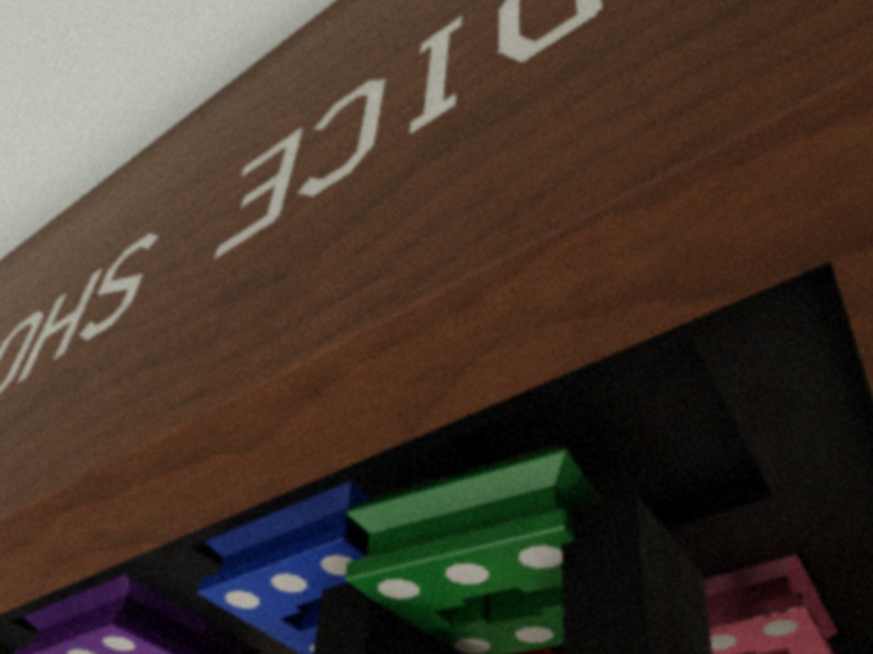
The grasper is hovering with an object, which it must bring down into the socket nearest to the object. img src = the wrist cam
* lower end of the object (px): (504, 521)
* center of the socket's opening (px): (616, 469)
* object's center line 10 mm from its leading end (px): (503, 598)
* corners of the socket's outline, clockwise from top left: (447, 440), (692, 338), (774, 496), (563, 561)
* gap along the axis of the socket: 4.8 mm
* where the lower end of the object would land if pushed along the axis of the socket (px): (504, 489)
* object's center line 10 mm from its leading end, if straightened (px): (504, 595)
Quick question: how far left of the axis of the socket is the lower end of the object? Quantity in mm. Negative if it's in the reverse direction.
+13.2
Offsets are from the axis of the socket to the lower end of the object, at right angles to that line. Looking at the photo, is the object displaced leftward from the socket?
Yes
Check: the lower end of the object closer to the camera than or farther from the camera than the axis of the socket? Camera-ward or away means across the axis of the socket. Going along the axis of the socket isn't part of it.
farther
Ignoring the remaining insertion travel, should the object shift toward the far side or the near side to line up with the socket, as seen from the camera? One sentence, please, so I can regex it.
It should shift toward the near side.
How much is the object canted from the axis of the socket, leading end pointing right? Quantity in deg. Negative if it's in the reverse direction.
+1
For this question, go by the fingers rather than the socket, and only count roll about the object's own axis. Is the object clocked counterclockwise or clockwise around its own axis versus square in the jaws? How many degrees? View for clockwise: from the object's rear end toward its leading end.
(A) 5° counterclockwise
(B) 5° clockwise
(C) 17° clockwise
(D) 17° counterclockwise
B
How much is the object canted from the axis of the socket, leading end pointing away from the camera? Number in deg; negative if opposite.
-4
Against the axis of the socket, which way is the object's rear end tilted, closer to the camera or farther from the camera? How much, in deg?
4° farther
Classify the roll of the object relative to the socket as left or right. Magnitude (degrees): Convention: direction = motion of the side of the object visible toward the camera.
4° right
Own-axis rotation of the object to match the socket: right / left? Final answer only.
left
